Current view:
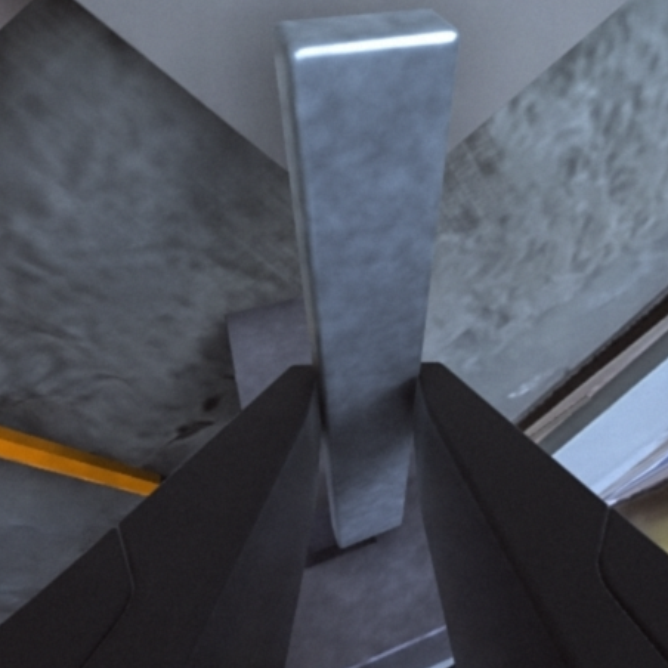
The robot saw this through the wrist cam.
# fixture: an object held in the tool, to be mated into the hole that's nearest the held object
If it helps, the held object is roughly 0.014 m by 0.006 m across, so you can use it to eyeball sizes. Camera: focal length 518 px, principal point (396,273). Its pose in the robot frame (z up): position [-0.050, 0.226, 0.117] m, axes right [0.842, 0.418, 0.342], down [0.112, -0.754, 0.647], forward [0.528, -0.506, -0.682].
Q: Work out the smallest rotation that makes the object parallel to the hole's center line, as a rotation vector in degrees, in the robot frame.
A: [-1, -1, 1]
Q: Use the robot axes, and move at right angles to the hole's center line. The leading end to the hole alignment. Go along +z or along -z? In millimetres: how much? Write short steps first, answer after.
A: Move right ≈ -6.2 mm, along [0.89, 0.43, 0.16]
Move farther from the camera ≈ 0.9 mm, along [0.15, 0.07, -0.99]
z: -6.2 × 0.16 + 0.9 × -0.99 = -1.9 mm
=> 1.9 mm -z
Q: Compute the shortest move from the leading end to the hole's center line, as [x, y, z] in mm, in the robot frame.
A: [-5.4, -2.6, -1.9]
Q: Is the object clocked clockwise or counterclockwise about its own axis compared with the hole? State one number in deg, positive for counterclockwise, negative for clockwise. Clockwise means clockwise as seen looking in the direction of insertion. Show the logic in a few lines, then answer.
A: Across its leading end, its midline runs from (335,536) to (397,511)
Matched to the hole, that would run from (334,535) to (398,512)
So it's rolled about 1° counterclockwise
=> 1
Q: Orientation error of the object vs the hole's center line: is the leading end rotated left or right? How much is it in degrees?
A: 1° left
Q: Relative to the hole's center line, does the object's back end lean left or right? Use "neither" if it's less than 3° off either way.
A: neither
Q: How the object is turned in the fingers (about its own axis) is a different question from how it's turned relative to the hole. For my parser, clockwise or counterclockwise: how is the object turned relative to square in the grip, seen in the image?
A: counterclockwise
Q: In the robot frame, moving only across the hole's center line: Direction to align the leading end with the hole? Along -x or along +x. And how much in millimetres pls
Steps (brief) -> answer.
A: Move right ≈ -6.2 mm, along [0.89, 0.43, 0.16]
Move farther from the camera ≈ 0.9 mm, along [0.15, 0.07, -0.99]
x: -6.2 × 0.89 + 0.9 × 0.15 = -5.4 mm
=> 5.4 mm -x
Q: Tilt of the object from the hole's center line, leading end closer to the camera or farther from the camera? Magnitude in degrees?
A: 1° farther
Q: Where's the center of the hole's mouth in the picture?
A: (337,529)
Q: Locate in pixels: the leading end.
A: (367,523)
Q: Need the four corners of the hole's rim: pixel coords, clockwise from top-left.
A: (289,520), (371,491), (387,538), (300,571)
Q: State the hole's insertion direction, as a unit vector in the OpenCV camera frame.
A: [-0.01, 0.73, 0.69]
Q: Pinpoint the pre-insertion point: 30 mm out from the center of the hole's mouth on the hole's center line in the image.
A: (326,461)
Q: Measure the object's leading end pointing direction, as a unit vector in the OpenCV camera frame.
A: [-0.04, 0.72, 0.69]
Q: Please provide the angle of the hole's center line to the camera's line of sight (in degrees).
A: 21
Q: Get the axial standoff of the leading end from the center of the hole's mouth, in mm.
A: 2.2
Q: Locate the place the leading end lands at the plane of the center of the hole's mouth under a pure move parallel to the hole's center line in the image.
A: (367,527)
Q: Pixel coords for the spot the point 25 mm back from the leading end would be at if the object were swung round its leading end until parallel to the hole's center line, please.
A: (363,468)
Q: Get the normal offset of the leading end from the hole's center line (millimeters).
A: 6.3
